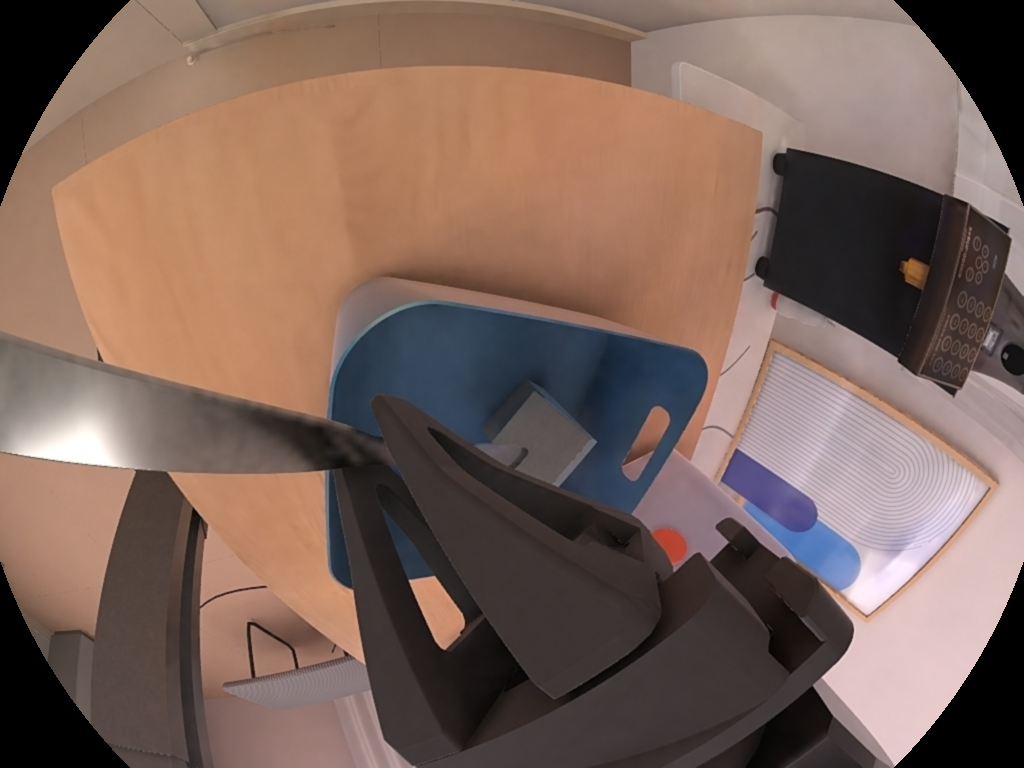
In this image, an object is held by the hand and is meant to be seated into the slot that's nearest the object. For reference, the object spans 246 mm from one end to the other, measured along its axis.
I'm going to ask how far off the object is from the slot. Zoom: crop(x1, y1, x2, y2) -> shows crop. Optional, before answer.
crop(480, 410, 580, 510)
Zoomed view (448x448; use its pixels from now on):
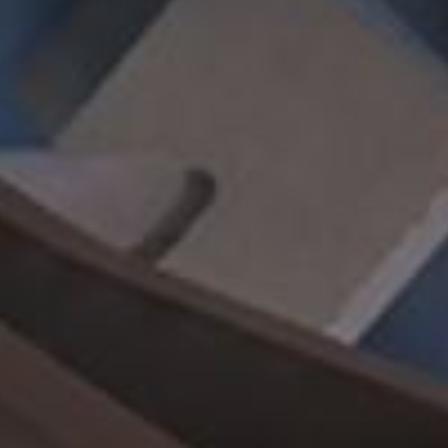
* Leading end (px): [155, 206]
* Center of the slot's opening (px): [171, 216]
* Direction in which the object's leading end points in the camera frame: [0.32, 0.19, 0.93]
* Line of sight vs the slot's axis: 17°
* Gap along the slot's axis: 33.9 mm
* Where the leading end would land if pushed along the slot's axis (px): [228, 210]
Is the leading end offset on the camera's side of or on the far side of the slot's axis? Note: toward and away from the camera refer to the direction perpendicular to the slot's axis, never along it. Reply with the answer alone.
Camera's side
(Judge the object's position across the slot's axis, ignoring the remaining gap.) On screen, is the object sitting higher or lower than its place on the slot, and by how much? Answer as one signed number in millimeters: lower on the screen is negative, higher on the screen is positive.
+1.2 mm
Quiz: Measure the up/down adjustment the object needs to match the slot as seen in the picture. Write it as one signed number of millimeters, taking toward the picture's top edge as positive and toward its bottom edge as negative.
-1.2 mm
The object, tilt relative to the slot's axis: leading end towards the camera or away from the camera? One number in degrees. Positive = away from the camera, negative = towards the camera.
-1
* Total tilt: 1°
